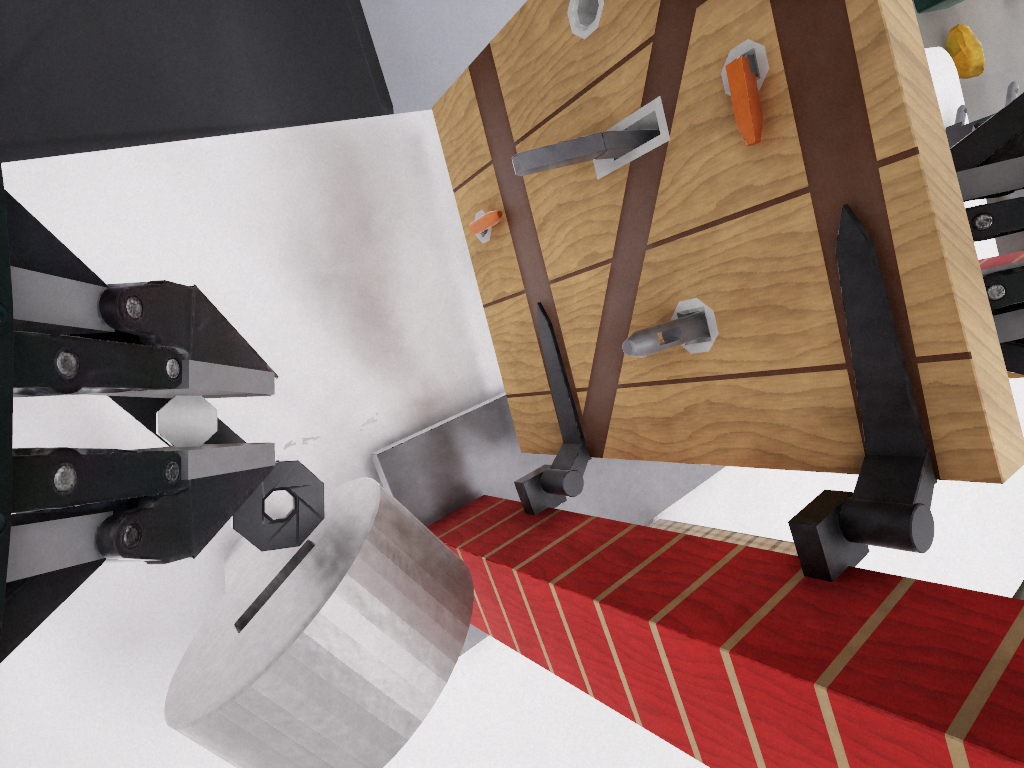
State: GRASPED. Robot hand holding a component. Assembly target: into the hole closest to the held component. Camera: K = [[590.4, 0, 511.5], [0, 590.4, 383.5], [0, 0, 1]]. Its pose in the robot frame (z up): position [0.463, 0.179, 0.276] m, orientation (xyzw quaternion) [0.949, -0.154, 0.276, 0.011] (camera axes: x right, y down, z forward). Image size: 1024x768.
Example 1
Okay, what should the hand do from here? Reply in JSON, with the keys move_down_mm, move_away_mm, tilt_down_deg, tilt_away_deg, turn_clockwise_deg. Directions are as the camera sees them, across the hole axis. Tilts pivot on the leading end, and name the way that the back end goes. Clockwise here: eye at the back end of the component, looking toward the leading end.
{"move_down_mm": 17.6, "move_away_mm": 3.3, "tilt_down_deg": 0, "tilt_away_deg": 0, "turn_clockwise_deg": 0}
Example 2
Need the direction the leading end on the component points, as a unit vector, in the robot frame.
[0.46, -0.89, 0.00]
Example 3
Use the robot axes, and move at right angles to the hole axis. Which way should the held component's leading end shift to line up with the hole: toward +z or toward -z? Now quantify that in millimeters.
3 mm -z
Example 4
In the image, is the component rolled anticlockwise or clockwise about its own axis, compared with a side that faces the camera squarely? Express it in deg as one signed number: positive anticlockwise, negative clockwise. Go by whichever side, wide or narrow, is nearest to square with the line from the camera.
3
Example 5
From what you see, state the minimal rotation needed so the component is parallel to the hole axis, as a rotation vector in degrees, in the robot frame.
[0, 0, 0]
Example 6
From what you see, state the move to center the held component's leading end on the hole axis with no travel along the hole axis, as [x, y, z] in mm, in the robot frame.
[-15.6, -8.2, -3.2]
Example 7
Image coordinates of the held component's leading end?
[310, 531]
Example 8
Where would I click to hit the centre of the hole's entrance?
[275, 583]
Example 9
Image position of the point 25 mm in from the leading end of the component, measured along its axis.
[248, 478]
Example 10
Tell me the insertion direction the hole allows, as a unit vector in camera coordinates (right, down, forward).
[0.63, 0.70, 0.34]
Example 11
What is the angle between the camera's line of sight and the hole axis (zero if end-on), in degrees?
73
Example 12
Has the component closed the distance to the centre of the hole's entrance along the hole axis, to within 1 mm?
No
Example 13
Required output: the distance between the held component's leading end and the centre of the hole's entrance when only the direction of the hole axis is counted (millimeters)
4
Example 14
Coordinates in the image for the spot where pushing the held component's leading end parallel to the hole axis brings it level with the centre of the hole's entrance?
[319, 538]
